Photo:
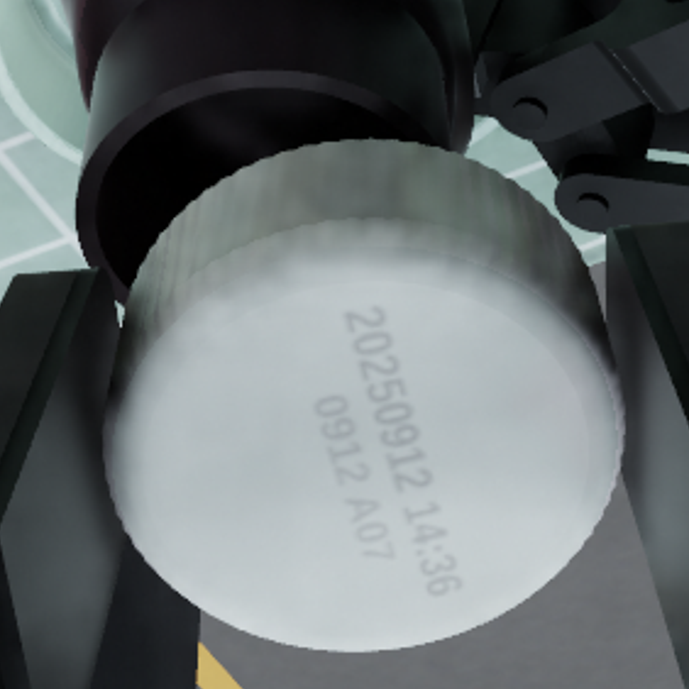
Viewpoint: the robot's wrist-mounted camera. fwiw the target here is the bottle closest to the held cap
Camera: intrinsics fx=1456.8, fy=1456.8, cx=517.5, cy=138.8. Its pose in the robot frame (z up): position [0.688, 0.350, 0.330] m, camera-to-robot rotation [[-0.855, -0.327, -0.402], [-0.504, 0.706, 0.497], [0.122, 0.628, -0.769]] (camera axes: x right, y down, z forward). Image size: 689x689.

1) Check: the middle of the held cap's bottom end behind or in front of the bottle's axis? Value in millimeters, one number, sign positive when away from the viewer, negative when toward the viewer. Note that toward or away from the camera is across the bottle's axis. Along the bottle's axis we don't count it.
3.5
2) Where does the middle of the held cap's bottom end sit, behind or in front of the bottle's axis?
behind
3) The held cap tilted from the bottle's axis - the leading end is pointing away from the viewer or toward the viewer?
away
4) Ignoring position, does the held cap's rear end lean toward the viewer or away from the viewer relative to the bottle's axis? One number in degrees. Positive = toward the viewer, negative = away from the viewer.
13
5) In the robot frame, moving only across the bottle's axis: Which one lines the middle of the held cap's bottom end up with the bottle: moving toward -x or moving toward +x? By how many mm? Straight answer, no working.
+x, 8.9 mm
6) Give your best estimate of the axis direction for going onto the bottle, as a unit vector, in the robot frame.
[0.00, 0.00, -1.00]
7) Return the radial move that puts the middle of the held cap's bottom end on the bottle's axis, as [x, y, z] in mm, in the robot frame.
[8.9, 0.5, 0.0]
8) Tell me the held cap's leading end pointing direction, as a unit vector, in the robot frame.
[-0.12, 0.19, -0.97]
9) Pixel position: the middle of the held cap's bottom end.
[366, 350]
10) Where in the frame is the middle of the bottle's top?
[270, 224]
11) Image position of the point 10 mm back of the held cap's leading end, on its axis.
[368, 419]
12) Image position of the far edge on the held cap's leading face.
[365, 536]
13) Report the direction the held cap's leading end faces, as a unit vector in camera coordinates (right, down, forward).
[-0.11, -0.44, 0.89]
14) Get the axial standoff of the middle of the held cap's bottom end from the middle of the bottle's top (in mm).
12.9 mm
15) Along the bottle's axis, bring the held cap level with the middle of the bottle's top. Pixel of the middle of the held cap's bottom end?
[360, 248]
